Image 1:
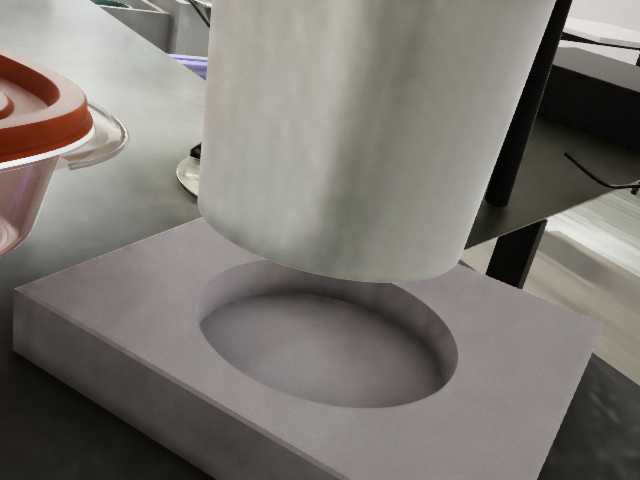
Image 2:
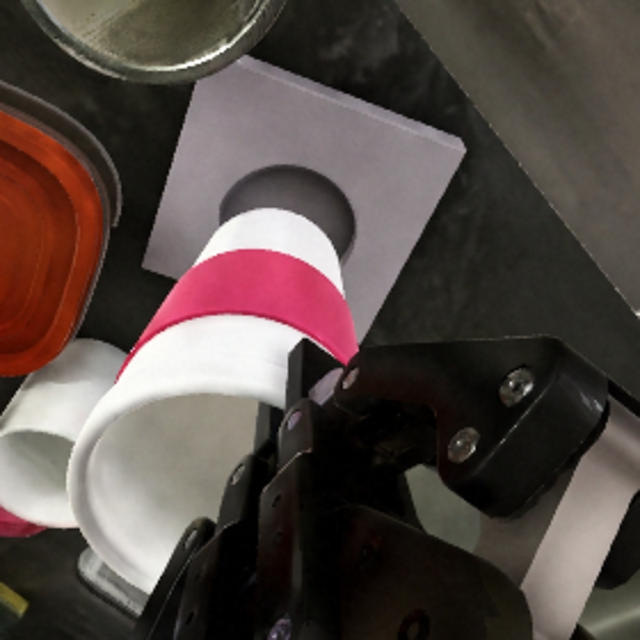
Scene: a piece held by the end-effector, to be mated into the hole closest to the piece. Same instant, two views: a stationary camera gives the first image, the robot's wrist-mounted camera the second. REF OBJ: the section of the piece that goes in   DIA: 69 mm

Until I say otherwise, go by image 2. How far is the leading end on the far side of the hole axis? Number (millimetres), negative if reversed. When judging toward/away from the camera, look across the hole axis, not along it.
7.7
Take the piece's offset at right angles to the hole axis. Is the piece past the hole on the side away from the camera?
Yes
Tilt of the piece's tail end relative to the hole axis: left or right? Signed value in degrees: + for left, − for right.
1
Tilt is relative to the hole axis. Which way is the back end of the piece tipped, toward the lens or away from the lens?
Toward the lens
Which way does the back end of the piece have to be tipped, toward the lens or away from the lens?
Away from the lens
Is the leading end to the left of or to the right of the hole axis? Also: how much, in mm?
4.3 mm left
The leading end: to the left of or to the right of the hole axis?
left
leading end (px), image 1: (329, 226)
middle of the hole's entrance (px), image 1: (328, 321)
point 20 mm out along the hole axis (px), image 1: (343, 259)
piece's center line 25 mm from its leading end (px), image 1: (349, 131)
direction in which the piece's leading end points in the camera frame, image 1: [-0.20, 0.92, 0.35]
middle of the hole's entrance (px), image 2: (285, 232)
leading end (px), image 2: (270, 272)
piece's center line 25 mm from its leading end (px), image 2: (266, 294)
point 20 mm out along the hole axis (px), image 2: (282, 249)
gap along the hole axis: 31.3 mm
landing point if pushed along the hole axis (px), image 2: (275, 244)
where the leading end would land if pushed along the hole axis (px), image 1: (306, 329)
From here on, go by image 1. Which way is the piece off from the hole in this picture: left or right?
left
